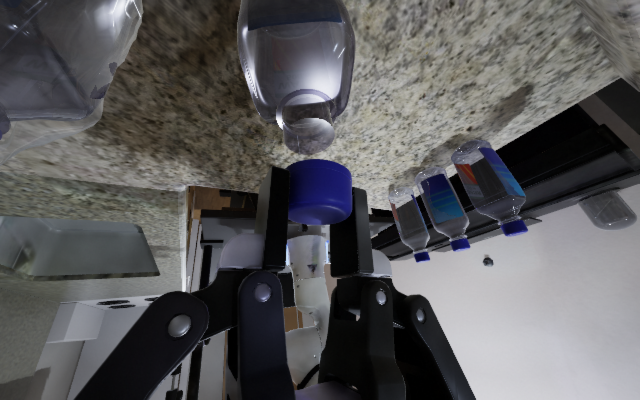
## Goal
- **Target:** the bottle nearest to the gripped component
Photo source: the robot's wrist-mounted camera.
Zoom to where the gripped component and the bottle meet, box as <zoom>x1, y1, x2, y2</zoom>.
<zoom>230, 80, 410, 260</zoom>
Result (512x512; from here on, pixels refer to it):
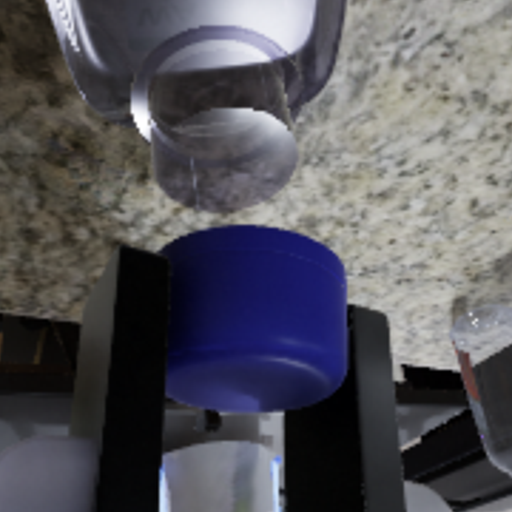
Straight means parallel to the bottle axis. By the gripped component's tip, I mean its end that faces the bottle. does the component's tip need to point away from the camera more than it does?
yes
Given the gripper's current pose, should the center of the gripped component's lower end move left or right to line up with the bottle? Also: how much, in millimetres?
Left, 0.7 mm
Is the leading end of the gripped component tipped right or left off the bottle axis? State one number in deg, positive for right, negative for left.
+9
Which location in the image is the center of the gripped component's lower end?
[247, 278]
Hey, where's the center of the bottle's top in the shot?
[226, 165]
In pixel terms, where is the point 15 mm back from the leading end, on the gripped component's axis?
[245, 367]
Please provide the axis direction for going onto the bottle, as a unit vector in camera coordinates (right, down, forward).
[-0.13, -0.88, 0.45]
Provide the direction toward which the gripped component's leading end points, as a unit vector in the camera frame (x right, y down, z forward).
[0.02, -0.92, 0.39]
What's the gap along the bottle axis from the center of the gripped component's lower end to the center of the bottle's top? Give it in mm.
23.8 mm
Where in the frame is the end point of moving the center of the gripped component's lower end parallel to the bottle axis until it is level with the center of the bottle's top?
[229, 164]
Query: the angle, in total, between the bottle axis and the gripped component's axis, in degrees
10°
